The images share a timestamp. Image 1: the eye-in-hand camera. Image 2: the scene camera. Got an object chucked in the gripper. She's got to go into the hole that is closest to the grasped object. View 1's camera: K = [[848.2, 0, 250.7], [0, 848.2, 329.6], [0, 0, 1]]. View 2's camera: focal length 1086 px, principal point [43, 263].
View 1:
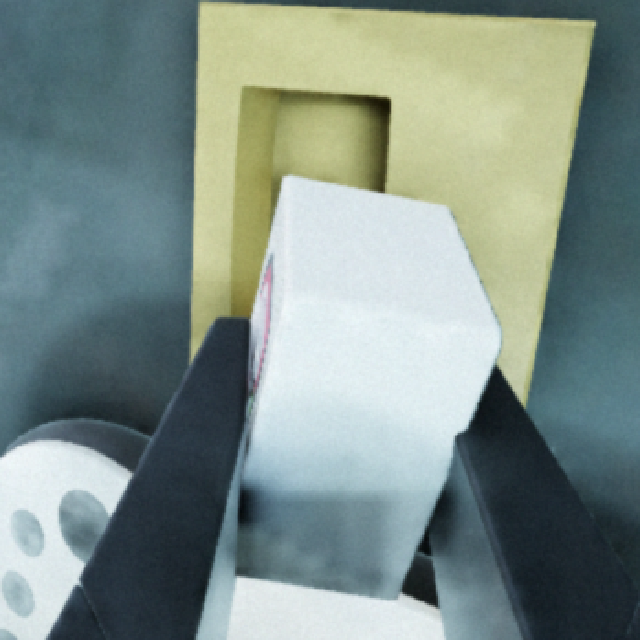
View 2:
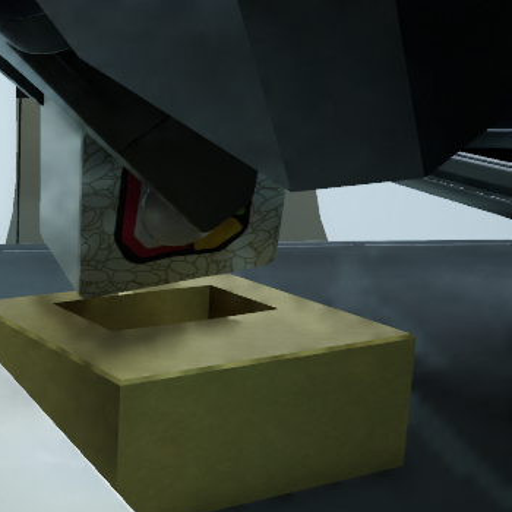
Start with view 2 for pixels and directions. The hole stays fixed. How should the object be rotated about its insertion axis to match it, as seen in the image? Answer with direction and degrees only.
counterclockwise 10 degrees
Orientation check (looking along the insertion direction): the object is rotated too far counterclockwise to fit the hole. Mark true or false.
False
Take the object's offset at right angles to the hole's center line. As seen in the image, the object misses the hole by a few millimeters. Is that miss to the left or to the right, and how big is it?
To the left, 2.2 mm
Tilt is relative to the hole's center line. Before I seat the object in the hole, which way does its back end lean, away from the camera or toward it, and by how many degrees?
Toward the camera, by 20 degrees.
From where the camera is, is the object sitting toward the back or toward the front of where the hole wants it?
front
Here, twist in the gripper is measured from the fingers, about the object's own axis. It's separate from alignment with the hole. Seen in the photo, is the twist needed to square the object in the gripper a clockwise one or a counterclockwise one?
It's a counterclockwise twist.
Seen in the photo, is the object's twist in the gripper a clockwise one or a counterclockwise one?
It's a clockwise twist.
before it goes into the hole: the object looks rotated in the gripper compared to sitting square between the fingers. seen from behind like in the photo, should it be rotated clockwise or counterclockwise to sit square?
counterclockwise
